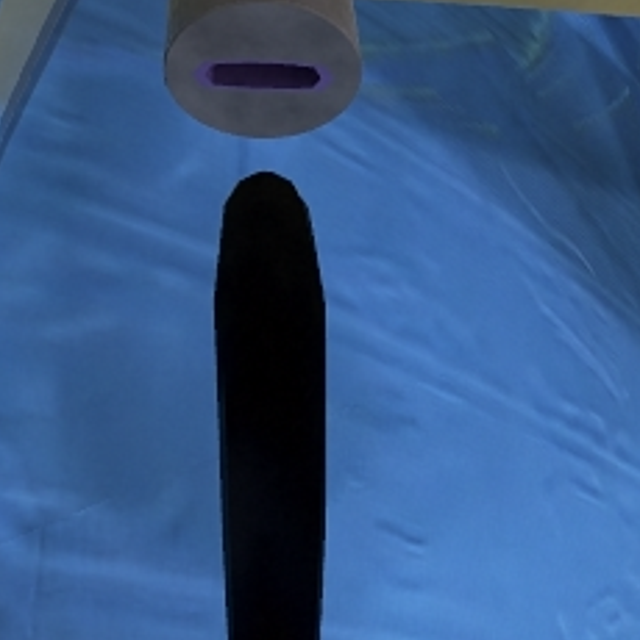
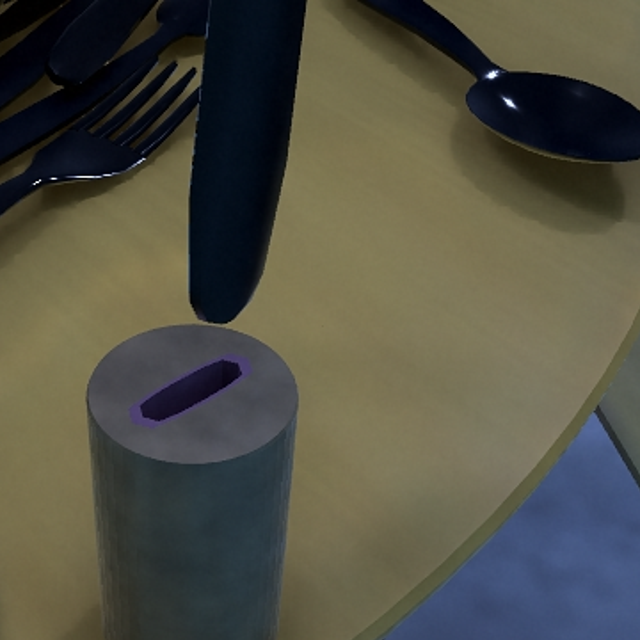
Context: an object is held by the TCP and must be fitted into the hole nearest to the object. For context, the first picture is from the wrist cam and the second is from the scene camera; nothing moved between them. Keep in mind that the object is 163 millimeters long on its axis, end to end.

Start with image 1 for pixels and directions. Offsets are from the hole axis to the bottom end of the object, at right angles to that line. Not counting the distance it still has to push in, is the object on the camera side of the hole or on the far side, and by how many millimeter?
On the far side, 5.5 mm.
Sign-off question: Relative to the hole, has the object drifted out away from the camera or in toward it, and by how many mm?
Out away from the camera, 5.5 mm
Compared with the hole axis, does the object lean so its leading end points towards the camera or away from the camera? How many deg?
towards, 4°
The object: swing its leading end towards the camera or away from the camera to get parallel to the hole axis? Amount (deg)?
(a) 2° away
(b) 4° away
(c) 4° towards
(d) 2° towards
b
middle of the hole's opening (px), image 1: [263, 75]
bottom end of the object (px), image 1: [266, 177]
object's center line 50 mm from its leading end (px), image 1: [263, 530]
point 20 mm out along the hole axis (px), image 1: [266, 173]
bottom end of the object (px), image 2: [223, 315]
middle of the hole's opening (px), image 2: [191, 389]
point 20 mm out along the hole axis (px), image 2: [192, 266]
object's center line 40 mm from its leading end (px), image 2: [251, 8]
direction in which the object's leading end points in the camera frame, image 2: [0.04, 0.68, 0.73]
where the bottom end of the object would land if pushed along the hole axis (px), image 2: [220, 410]
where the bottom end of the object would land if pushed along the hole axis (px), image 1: [264, 102]
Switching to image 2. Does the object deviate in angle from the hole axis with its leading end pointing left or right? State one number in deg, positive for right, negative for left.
-2
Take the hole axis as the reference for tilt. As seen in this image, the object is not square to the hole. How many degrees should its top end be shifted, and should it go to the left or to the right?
2 degrees, to the left
